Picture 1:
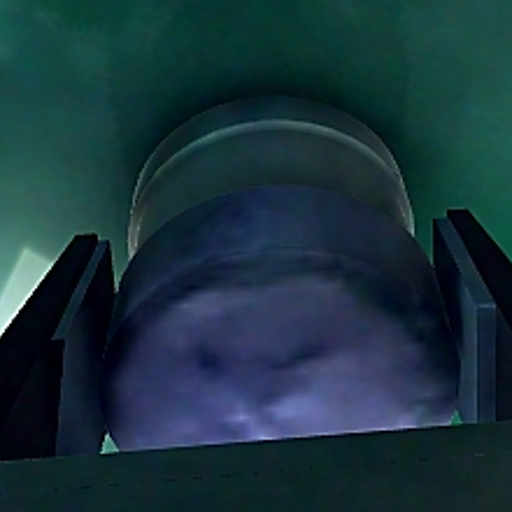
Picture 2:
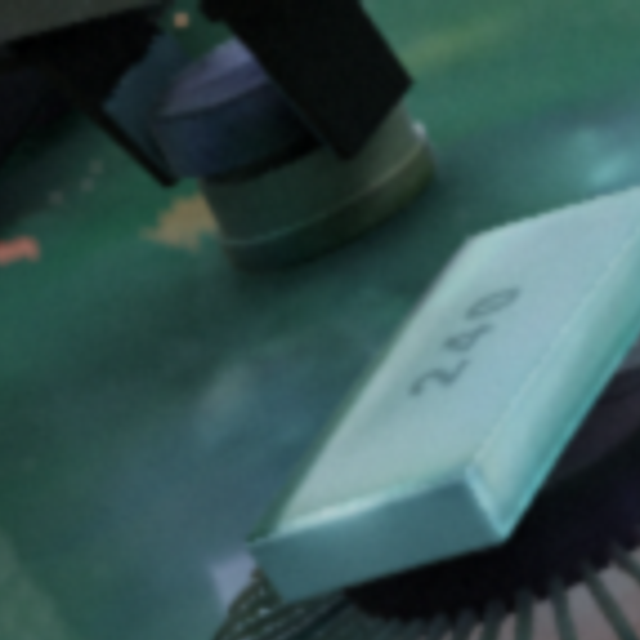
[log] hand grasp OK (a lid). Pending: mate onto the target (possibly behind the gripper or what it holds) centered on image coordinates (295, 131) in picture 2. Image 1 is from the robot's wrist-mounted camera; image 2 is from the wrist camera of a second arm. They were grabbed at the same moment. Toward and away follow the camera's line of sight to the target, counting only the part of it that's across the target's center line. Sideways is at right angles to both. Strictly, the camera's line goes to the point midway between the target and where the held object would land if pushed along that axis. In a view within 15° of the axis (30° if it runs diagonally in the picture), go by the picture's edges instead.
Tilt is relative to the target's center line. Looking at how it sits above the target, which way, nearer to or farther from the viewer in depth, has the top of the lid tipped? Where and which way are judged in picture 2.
Toward the viewer
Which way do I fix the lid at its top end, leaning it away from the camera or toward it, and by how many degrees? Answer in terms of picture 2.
Away from the camera, 2°
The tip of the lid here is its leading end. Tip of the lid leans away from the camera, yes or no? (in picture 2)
Yes
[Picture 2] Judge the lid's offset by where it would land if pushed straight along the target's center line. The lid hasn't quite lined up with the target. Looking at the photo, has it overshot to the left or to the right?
It has overshot to the left.
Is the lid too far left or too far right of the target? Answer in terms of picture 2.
left
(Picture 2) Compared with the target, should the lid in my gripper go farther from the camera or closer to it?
It should go farther from the camera.
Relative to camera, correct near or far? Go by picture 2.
Far
